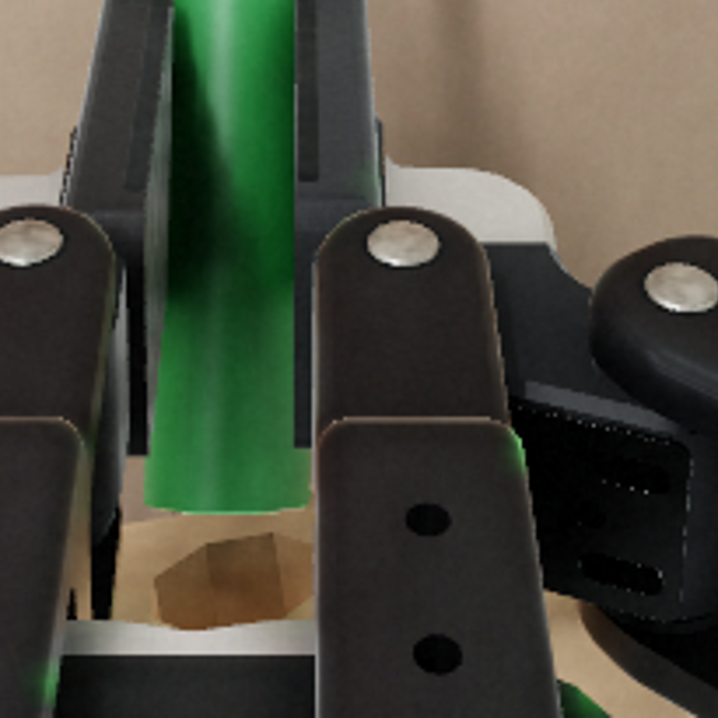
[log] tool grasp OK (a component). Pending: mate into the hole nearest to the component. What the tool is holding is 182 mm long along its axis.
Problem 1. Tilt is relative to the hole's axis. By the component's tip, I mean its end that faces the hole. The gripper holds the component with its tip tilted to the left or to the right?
The tip is tilted to the left.
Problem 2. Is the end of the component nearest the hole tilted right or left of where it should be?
left
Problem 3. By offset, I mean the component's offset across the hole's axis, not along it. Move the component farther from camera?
Yes
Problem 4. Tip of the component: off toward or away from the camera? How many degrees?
Toward, 18°
